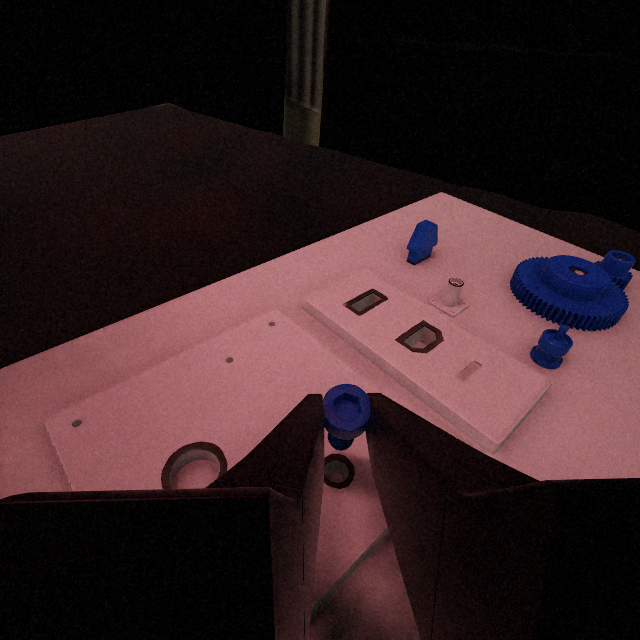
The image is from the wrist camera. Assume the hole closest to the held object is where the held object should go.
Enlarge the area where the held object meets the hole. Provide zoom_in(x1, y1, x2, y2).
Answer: zoom_in(250, 320, 440, 510)
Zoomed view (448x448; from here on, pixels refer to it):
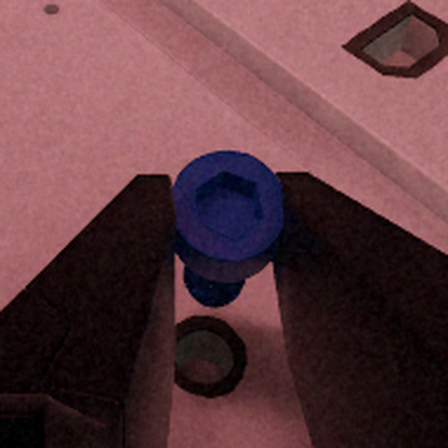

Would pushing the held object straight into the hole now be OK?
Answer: No. Swing the held object's upper end 17° away from the camera, pivoting on its bottom. Move the held object 0.5 mm right. Then guide it straight in.

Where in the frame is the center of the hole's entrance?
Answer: (204, 354)

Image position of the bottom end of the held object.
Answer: (213, 276)

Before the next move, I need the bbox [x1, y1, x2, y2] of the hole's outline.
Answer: [175, 327, 234, 383]

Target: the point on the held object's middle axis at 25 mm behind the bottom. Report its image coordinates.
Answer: (227, 214)

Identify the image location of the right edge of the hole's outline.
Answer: (233, 360)

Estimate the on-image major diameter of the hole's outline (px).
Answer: 60 px

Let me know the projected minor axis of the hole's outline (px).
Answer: 55 px

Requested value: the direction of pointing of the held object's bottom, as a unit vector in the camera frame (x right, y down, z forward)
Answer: [-0.02, 0.54, 0.84]

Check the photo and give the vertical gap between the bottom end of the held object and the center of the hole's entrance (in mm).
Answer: 19.9 mm

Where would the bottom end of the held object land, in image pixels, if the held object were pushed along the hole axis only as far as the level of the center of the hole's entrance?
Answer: (201, 351)

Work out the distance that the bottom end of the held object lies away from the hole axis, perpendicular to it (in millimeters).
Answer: 0.7 mm
